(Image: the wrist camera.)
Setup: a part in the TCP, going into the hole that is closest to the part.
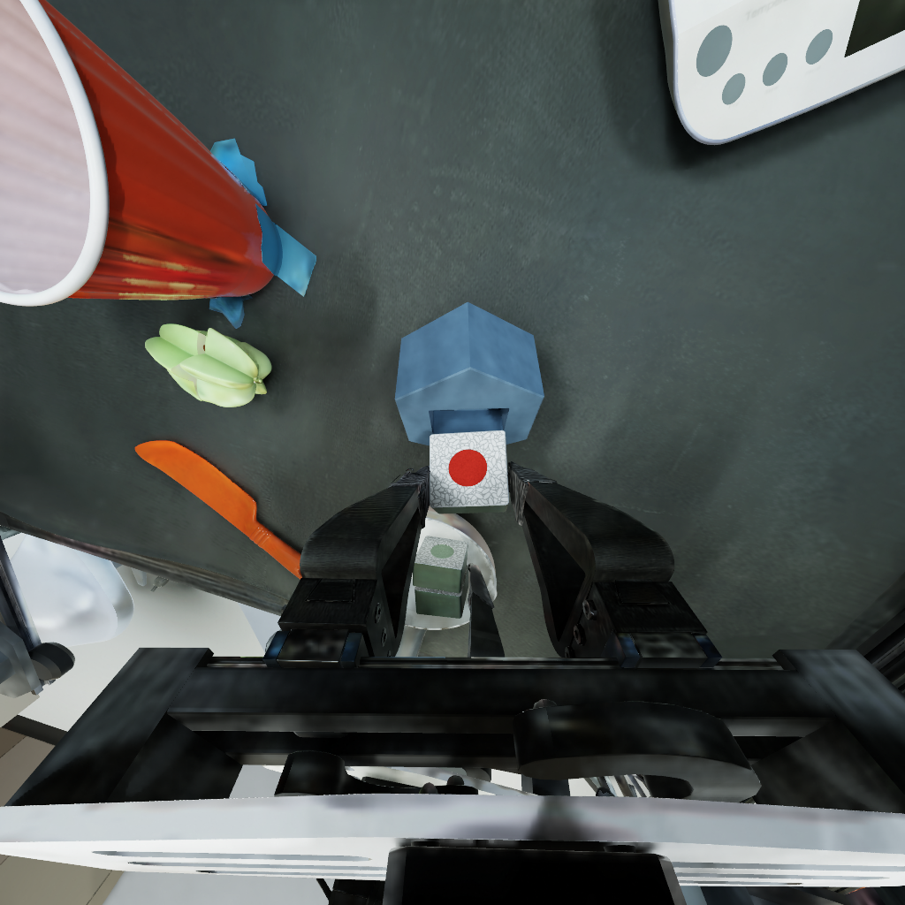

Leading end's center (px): [468, 440]
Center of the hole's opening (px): [468, 422]
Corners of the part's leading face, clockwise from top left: [429, 433], [505, 429], [503, 446], [436, 449]
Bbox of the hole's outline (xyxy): [428, 408, 509, 434]
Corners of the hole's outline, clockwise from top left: [428, 409], [509, 408], [503, 433], [432, 434]
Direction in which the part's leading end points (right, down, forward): [0.00, -0.94, 0.35]
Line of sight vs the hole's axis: 57 deg
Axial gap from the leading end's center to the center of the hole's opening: 8.0 mm
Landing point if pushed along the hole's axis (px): [467, 427]
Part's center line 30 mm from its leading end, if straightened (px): [469, 494]

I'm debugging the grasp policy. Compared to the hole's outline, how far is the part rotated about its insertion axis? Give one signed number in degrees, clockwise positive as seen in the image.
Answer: -5°

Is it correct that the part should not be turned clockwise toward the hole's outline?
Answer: No

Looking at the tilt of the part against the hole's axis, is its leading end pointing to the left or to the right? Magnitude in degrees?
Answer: Right, 1 deg

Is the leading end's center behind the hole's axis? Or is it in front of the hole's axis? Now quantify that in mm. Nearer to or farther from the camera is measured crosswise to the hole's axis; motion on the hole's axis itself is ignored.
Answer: Behind, 5.2 mm

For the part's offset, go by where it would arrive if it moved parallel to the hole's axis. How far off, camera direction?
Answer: 5.2 mm too far from the camera.

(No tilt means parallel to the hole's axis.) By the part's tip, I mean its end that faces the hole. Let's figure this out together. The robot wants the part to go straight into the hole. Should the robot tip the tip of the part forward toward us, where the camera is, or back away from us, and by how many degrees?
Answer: Back away from us, 6 degrees.

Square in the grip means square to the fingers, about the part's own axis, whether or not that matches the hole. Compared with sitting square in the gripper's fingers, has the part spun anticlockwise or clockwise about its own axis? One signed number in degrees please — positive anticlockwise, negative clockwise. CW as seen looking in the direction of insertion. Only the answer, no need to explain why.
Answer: 6
